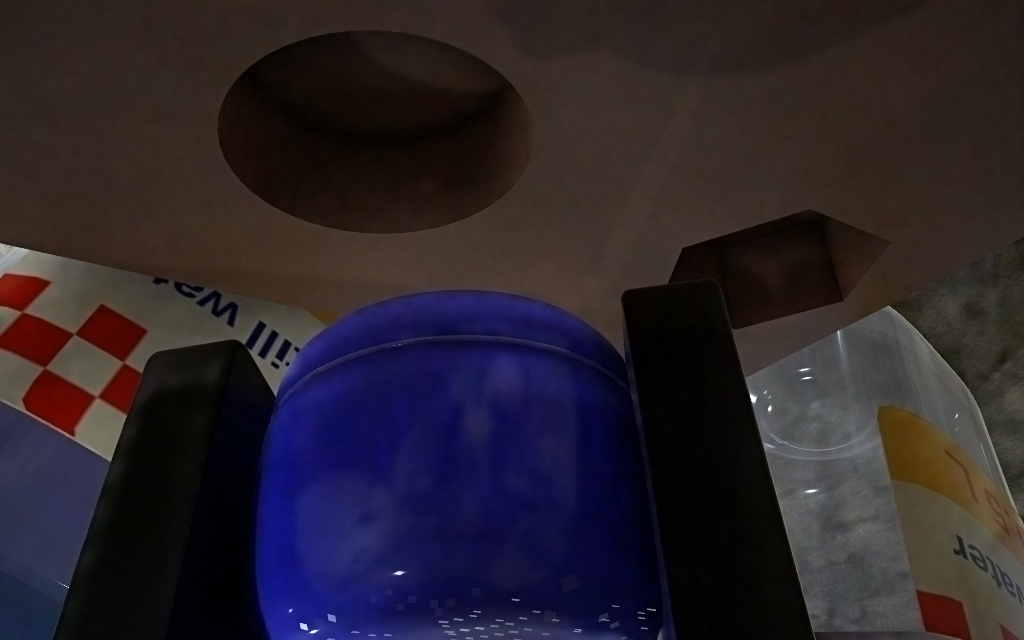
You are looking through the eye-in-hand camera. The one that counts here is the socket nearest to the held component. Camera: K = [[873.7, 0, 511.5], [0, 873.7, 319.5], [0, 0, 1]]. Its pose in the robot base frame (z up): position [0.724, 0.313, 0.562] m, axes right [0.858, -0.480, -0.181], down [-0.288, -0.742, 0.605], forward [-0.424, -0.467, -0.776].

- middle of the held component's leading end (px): [457, 388]
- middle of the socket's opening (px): [381, 148]
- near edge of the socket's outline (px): [372, 29]
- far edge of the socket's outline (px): [387, 234]
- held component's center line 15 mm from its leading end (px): [460, 559]
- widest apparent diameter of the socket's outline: 318 px
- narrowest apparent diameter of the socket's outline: 203 px
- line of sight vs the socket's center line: 51.2°
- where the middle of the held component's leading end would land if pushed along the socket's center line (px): [446, 120]
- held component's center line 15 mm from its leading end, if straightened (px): [465, 567]
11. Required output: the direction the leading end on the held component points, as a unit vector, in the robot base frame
[-0.06, 0.35, -0.94]
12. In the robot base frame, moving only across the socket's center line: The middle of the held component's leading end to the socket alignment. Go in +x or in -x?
-x
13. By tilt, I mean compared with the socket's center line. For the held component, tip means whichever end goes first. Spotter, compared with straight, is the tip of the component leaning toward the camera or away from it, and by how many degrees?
Away from the camera, 8.4°
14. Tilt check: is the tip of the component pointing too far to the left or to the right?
right
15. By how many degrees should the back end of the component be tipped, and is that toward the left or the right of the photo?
1.7°, toward the right.
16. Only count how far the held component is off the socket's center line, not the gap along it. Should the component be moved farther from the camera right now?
Yes
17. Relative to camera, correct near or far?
Far
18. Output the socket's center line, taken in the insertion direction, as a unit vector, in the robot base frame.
[0.00, 0.47, -0.88]
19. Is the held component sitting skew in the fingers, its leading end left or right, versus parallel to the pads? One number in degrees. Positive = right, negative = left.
0.2
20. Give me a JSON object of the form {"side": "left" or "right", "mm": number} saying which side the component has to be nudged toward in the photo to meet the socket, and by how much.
{"side": "left", "mm": 7}
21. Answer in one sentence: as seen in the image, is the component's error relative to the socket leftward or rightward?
Its error is rightward.
